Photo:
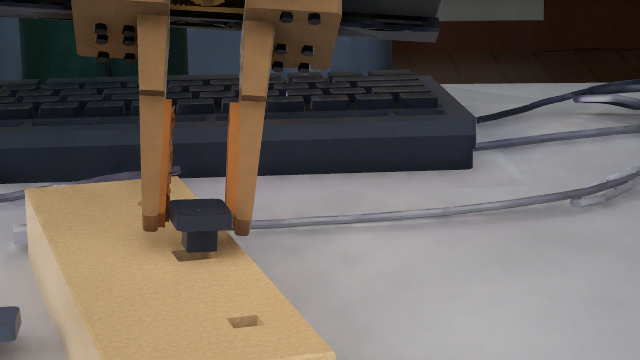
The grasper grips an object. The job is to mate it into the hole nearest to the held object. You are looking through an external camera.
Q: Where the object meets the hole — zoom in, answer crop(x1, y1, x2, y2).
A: crop(150, 180, 260, 290)
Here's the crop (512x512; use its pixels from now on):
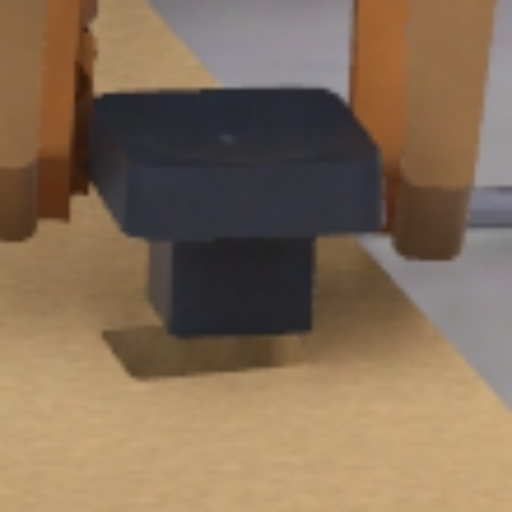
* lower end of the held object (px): (229, 312)
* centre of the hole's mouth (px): (205, 347)
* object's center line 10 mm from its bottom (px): (234, 151)
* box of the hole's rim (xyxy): [96, 313, 315, 381]
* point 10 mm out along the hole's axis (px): (199, 185)
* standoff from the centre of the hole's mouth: 2.6 mm
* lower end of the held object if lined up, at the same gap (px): (203, 304)
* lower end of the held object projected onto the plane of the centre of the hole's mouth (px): (230, 355)
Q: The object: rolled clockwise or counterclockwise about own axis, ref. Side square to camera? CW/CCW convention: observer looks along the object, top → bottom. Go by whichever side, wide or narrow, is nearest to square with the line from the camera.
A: counterclockwise
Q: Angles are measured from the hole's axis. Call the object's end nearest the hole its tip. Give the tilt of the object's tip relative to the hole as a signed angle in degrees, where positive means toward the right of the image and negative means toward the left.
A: -4°
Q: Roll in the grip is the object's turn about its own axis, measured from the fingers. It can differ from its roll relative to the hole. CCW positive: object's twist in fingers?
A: +12°
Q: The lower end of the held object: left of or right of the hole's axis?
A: right
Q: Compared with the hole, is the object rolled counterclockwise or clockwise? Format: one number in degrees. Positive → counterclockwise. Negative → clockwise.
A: -1
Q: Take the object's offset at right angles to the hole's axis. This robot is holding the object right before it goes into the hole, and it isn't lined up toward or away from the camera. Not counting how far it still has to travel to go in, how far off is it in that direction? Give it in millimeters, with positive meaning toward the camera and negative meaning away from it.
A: +1.9 mm
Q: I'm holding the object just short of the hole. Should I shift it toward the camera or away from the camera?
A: I should shift it away from the camera.
